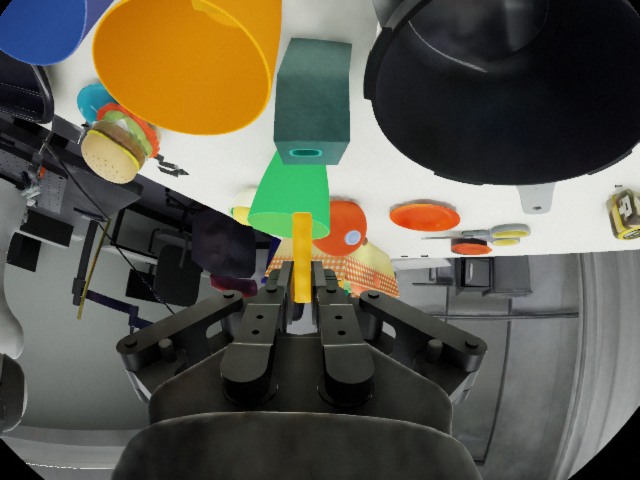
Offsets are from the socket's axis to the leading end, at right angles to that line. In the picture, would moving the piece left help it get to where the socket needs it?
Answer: No
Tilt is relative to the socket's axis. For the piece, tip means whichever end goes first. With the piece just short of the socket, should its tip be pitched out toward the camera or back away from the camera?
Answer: Back away from the camera
